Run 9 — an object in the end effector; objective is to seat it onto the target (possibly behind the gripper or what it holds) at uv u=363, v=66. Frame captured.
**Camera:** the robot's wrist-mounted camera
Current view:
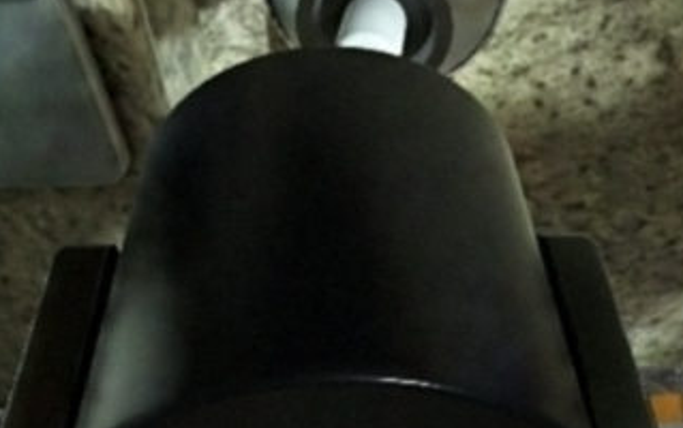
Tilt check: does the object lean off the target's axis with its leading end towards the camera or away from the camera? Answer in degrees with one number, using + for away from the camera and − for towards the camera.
0

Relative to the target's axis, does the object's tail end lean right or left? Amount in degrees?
Right, 10 degrees

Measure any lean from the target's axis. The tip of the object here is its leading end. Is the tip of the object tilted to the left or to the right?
The tip is tilted to the left.

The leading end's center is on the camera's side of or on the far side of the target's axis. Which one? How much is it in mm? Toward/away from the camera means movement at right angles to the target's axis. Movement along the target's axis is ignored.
0 mm

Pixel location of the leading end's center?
x=329, y=204

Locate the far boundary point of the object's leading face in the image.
x=300, y=321

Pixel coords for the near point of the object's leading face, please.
x=367, y=47

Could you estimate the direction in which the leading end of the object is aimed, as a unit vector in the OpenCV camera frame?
[-0.02, -0.65, 0.76]

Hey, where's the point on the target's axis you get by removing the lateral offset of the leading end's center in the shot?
x=329, y=205

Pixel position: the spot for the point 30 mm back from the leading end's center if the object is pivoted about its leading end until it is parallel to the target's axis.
x=285, y=380

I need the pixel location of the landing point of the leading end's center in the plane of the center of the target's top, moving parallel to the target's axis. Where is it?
x=363, y=65

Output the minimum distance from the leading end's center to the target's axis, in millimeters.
0 mm
